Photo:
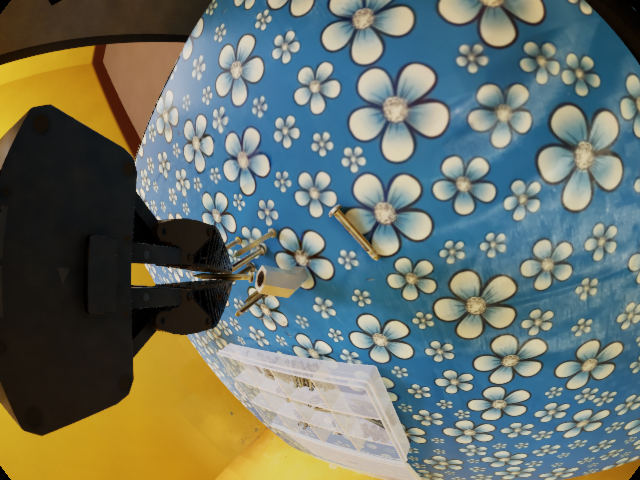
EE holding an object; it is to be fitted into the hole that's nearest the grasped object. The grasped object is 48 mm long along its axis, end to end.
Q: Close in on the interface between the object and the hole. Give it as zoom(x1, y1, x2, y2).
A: zoom(190, 240, 290, 340)
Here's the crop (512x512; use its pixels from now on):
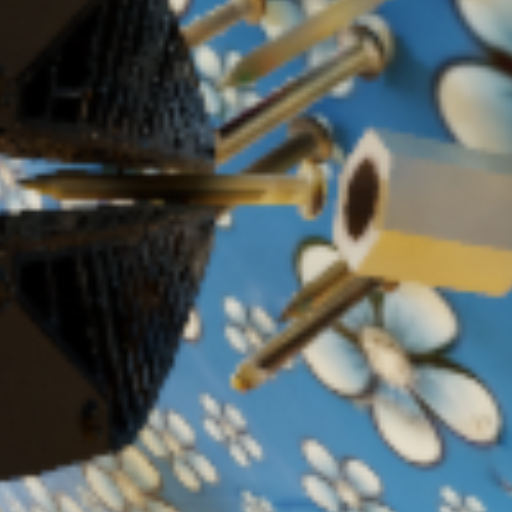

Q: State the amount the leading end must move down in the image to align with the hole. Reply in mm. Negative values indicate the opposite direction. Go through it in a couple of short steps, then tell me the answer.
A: Leading end at (323, 190), hole at (360, 199)
Gap along the axis ≈ 7.8 mm
Pushed straight in, it lands at (368, 199)
Its miss has a component of 1.6 px up in the image
Scale that way ≈ 6.27 px/mm
Offset = 1.6 / 6.27 = 0.3 mm
So: +0.3

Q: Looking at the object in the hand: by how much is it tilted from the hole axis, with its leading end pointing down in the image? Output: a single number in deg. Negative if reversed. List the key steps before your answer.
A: Leading end at (323, 190)
30 mm back along its center line: (135, 186)
If it were straight, that would be at (139, 153)
The difference has a component of 32.9 px down in the image
At about 6.74 px/mm, that's 32.9 / 6.74 = 4.9 mm
Its back end leans asin(4.9 / 30) = 9° that way, so its leading end points up in the image
So: -9
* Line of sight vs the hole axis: 68°
